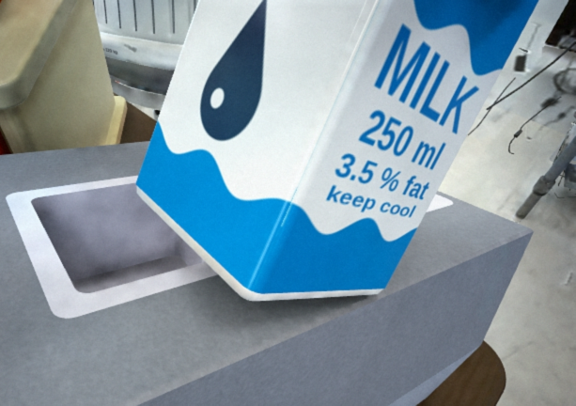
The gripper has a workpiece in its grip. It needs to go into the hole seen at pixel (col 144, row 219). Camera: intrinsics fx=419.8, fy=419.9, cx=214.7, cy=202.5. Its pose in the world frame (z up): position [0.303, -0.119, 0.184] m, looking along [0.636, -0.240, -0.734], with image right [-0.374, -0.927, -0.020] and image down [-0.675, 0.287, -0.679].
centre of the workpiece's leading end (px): (253, 246)
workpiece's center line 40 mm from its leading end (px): (339, 49)
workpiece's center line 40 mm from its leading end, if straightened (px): (284, 32)
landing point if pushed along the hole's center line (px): (250, 272)
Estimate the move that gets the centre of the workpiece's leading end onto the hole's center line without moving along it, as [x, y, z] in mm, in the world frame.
[26.9, 16.0, -4.9]
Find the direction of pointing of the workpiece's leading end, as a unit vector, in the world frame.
[-0.32, 0.53, -0.79]
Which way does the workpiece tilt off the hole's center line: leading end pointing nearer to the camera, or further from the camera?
nearer
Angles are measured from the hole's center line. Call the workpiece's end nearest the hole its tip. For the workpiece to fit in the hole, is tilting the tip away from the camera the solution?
Yes
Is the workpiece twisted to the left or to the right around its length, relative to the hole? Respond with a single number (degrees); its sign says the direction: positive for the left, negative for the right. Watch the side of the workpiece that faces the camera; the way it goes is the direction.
-2.3
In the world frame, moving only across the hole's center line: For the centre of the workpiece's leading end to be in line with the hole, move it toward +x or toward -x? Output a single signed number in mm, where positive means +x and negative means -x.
26.9
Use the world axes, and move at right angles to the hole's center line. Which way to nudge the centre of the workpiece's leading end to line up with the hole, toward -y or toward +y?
+y
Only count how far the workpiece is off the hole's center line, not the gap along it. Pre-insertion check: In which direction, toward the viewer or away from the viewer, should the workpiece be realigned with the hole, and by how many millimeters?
Away from the viewer, 19.9 mm
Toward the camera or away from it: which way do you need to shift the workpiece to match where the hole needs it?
Away
